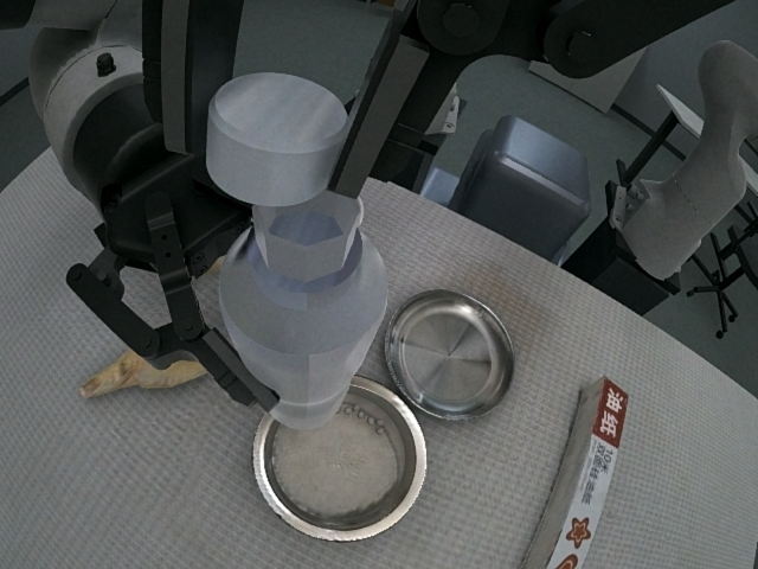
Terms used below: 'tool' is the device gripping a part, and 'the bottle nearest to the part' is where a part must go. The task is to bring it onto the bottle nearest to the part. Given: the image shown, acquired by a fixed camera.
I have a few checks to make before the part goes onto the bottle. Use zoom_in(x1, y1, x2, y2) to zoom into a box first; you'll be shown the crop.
zoom_in(160, 50, 450, 340)
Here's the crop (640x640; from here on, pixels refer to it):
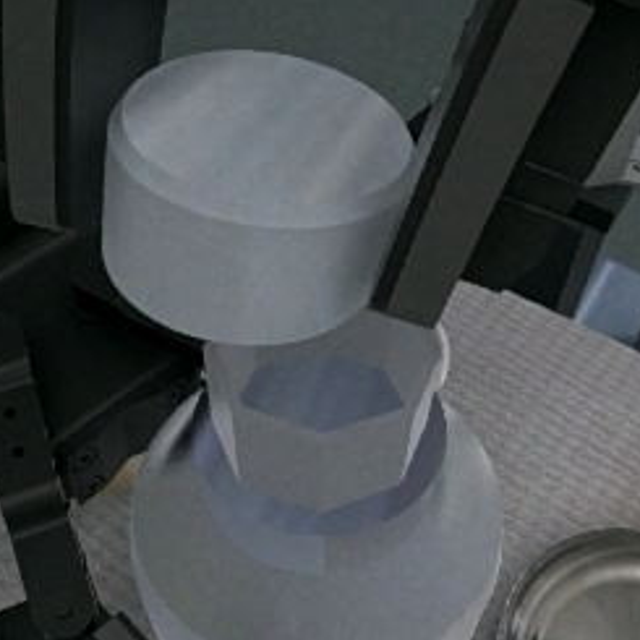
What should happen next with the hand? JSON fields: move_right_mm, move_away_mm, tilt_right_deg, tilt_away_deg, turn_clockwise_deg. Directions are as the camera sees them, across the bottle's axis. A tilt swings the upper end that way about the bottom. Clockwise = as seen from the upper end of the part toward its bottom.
{"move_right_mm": 8.8, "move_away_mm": -10.9, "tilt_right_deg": -10, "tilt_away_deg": 1, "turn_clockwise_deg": 0}
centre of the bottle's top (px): (322, 346)
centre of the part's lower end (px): (242, 242)
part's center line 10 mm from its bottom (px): (257, 170)
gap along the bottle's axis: 5.7 mm
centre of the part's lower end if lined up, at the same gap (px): (324, 308)
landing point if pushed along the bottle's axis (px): (244, 280)
